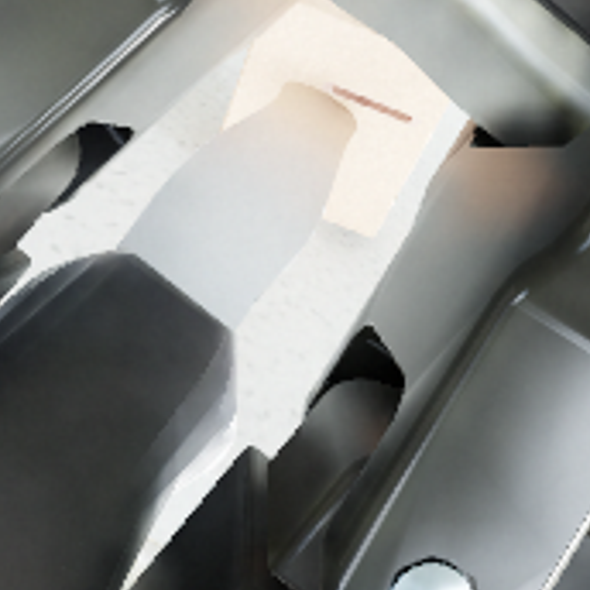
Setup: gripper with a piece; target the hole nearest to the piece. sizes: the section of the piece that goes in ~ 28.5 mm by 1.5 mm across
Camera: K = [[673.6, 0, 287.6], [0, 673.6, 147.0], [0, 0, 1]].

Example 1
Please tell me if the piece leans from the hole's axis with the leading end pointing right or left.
Right

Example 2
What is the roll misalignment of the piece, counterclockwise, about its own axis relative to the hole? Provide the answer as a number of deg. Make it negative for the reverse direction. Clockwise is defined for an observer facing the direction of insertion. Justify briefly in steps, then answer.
Across its leading end, its midline runs from (315, 88) to (341, 104)
Matched to the hole, that would run from (314, 90) to (342, 102)
So it's rolled about 8° clockwise
Answer: -8

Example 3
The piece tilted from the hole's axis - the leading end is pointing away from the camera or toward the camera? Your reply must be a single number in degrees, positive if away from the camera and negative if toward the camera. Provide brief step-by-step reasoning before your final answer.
Leading end at (328, 96)
50 mm back along its center line: (305, 129)
If it were straight, that would be at (307, 169)
The difference has a component of 36.1 px toward the camera
At about 2.95 px/mm, that's 36.1 / 2.95 = 12.2 mm
Its rear end leans asin(12.2 / 50) = 14° that way, so its leading end points away from the camera
Answer: 14

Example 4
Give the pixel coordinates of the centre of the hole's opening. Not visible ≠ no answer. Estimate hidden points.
(371, 104)

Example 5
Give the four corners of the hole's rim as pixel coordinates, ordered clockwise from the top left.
(333, 84), (413, 116), (408, 124), (330, 92)

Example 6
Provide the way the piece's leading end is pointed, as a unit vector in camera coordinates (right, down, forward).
[0.19, -0.26, 0.95]

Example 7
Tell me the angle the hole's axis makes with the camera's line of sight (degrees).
26

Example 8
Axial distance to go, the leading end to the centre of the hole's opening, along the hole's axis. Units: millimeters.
Can't tell exactly at this size: about 0 to 18 mm. A closer look would help.

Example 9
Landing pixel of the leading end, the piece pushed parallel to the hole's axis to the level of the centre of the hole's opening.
(328, 94)
